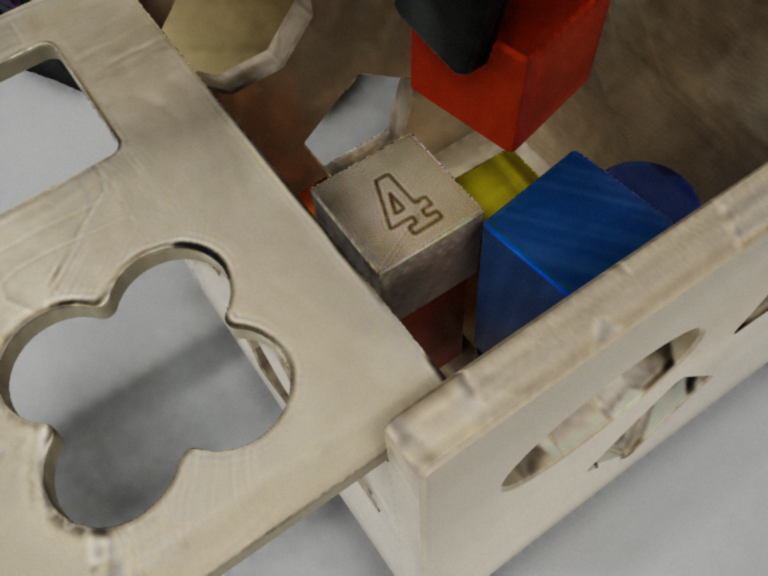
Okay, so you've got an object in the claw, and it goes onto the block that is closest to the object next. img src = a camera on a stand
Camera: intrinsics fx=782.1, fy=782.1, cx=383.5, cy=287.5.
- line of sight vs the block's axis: 37 degrees

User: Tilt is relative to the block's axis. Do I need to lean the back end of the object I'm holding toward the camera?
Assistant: No.

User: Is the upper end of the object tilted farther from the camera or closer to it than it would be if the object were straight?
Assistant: closer

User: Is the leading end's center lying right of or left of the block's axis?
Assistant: left

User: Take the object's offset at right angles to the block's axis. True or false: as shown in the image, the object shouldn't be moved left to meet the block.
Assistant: True
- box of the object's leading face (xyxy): [408, 18, 591, 156]
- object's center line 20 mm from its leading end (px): (509, 12)
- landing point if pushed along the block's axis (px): (487, 203)

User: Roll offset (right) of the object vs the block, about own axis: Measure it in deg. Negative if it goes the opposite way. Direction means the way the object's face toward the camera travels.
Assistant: 14

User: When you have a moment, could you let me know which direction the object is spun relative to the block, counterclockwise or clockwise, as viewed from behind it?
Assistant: Counterclockwise

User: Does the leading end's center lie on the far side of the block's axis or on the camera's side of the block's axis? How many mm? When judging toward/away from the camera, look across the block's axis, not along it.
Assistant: camera's side, 1.3 mm

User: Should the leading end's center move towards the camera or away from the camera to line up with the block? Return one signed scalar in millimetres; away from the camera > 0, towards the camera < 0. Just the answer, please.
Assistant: 1.3
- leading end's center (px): (499, 83)
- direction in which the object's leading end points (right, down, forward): [0.03, 0.47, 0.88]
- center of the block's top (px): (501, 200)

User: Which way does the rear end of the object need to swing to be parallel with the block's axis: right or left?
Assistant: left

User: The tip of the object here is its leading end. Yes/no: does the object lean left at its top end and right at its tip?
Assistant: no
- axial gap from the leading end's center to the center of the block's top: 44.5 mm
